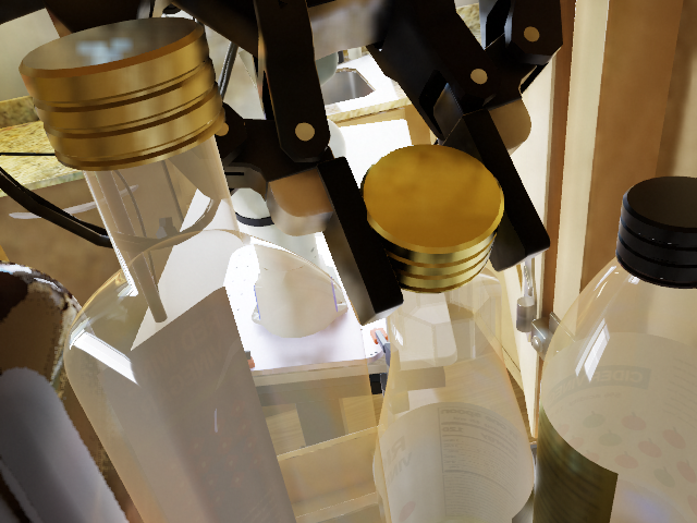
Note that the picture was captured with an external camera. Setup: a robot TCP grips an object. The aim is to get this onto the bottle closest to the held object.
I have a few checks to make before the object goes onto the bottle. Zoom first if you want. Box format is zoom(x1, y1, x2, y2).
zoom(260, 130, 540, 410)
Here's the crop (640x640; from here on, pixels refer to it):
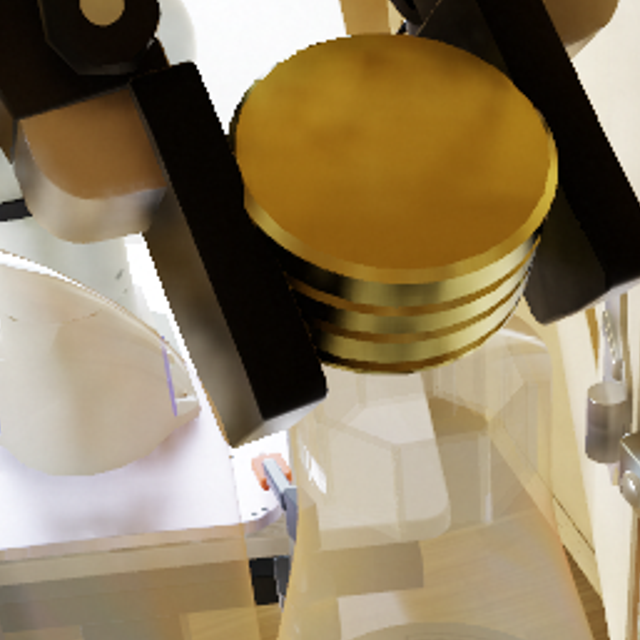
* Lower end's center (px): (374, 248)
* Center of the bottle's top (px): (415, 367)
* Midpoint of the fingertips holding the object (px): (442, 359)
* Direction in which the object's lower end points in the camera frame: [0.00, 0.58, 0.82]
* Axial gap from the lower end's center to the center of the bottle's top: 18.9 mm
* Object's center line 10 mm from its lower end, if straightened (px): (369, 171)
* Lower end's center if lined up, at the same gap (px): (408, 235)
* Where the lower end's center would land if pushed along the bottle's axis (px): (384, 380)
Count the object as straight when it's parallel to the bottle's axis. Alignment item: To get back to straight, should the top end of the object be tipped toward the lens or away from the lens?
The top end should be tipped 20° away from the lens.
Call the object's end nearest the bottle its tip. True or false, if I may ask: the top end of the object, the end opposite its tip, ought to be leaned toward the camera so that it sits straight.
False
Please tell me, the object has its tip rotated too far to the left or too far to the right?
Too far to the left.
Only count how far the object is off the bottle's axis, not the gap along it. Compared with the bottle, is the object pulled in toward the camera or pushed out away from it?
Pulled in
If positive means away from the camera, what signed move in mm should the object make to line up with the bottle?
+2.2 mm
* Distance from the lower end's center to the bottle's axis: 4.4 mm
